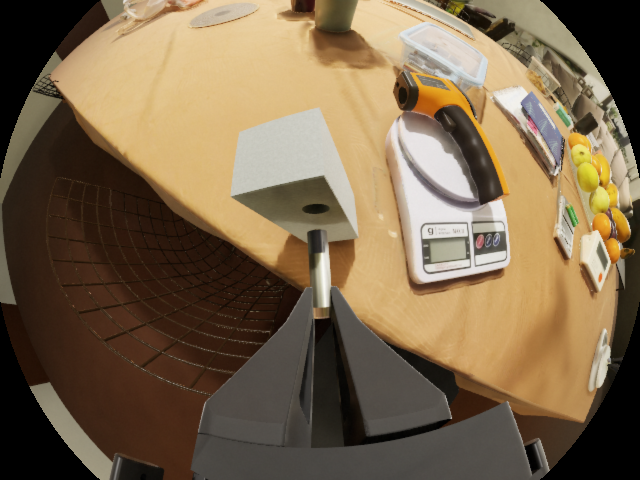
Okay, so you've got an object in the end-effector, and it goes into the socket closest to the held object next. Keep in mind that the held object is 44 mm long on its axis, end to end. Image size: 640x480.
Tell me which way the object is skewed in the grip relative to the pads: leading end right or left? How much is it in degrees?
1.4° left
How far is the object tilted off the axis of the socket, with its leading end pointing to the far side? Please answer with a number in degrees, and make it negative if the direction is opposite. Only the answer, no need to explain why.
-2.1
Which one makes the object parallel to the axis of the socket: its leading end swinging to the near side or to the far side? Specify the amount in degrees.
2.1° to the far side
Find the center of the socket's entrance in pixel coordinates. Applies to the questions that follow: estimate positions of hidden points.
[316, 209]
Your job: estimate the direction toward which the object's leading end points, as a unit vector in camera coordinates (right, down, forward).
[-0.06, -0.98, 0.20]
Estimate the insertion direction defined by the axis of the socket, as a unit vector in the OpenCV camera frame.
[-0.05, -0.97, 0.24]
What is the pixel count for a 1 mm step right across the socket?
2.0
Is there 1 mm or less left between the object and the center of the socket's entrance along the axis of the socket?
No
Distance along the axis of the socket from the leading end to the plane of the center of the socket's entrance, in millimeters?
10.1 mm
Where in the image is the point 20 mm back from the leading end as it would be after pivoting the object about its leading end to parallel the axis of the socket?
[319, 268]
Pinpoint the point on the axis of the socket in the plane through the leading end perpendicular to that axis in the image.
[317, 227]
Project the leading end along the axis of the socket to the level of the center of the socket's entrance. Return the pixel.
[316, 210]
